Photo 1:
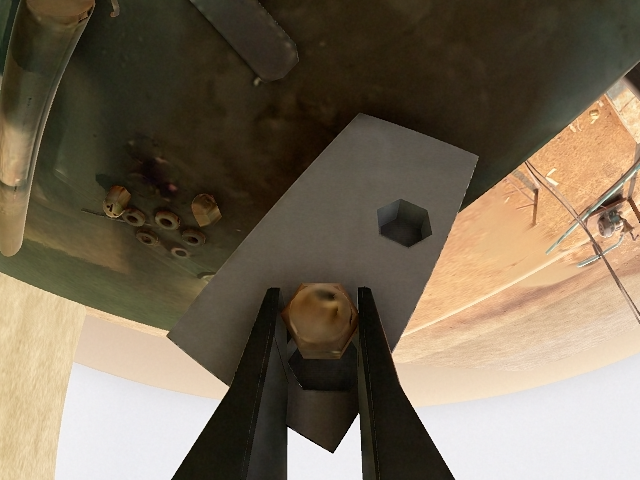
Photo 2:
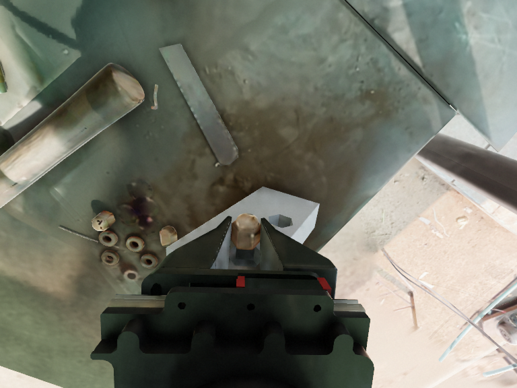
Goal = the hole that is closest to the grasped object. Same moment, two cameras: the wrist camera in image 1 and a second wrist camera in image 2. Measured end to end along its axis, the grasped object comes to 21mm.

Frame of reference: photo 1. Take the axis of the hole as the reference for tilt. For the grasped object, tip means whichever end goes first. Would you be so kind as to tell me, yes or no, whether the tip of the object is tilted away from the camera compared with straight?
Yes

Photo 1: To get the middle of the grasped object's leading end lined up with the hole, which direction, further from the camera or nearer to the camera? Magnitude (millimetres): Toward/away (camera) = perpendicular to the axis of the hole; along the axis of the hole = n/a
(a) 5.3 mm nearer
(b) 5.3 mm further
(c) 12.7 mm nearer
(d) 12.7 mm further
a

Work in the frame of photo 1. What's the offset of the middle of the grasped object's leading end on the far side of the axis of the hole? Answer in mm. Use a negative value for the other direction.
5.3

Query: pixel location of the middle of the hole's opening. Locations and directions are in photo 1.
[325, 354]

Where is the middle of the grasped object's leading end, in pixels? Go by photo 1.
[322, 330]

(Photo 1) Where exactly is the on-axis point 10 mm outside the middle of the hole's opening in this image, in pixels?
[324, 344]

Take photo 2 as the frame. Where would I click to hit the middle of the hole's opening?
[245, 255]

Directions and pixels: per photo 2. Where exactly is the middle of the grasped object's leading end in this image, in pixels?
[245, 242]

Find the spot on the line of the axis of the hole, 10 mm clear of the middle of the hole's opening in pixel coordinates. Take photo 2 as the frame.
[246, 242]

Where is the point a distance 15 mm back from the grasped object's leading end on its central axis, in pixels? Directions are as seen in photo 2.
[247, 223]

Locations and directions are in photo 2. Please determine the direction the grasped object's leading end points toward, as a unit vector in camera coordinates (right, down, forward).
[-0.10, 0.86, 0.49]

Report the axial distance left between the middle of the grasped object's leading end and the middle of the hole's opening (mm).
6.5

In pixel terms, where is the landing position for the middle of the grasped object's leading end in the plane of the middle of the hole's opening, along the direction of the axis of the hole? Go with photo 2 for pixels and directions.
[244, 250]

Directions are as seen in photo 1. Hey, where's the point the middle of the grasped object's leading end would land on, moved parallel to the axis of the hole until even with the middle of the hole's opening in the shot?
[323, 337]

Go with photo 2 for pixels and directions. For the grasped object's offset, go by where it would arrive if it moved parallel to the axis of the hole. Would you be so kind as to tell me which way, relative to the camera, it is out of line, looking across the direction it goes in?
Away from the camera
